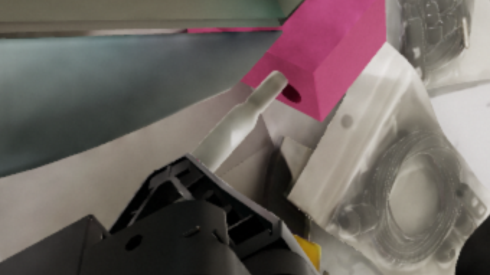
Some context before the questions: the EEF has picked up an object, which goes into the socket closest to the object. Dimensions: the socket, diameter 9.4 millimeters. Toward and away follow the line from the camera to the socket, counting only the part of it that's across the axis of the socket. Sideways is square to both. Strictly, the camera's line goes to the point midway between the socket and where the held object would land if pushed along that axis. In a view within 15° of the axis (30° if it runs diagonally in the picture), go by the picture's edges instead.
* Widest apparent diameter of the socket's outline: 29 px
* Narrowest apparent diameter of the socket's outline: 13 px
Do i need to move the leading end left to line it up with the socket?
No
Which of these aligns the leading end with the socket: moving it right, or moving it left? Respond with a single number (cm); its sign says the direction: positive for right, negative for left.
0.5
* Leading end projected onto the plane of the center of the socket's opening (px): [285, 71]
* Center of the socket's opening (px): [289, 92]
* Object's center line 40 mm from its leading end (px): [195, 169]
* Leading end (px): [280, 77]
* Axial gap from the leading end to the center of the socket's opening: 0.3 cm
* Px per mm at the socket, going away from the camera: 1.4
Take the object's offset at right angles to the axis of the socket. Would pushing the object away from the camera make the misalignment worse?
No
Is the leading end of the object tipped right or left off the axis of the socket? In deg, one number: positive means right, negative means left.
1
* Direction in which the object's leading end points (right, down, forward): [0.58, -0.64, 0.50]
